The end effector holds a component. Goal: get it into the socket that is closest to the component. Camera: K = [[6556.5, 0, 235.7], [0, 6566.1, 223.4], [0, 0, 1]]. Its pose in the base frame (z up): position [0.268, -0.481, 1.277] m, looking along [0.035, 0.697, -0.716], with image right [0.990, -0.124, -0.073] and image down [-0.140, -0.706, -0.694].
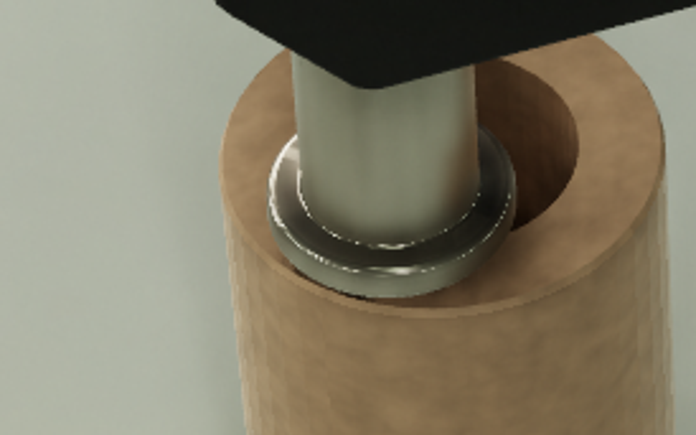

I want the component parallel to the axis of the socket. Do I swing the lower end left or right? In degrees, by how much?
right, 1°
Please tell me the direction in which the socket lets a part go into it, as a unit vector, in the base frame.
[0.00, 0.00, -1.00]
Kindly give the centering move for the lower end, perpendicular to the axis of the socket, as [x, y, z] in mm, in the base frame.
[4.4, 5.9, 0.0]
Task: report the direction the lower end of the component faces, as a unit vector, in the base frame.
[-0.01, 0.01, -1.00]
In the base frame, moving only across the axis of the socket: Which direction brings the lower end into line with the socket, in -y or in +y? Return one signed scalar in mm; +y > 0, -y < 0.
5.9
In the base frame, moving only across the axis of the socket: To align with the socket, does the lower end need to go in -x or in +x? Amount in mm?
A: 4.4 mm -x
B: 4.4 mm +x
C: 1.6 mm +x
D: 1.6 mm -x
B
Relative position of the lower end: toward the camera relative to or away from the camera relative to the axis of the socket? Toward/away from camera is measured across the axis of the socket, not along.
toward
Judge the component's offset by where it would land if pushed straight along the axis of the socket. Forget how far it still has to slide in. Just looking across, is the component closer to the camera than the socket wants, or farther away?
closer
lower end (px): [392, 211]
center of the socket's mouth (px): [441, 148]
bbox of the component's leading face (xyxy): [268, 122, 516, 302]
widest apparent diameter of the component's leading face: 248 px
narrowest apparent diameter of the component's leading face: 178 px
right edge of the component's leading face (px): [516, 202]
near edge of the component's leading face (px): [398, 301]
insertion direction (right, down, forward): [0.07, 0.69, 0.72]
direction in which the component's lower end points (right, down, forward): [0.06, 0.69, 0.72]
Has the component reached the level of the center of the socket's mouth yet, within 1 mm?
yes
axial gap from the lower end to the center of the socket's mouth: 0.3 mm
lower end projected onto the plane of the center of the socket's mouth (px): [392, 214]
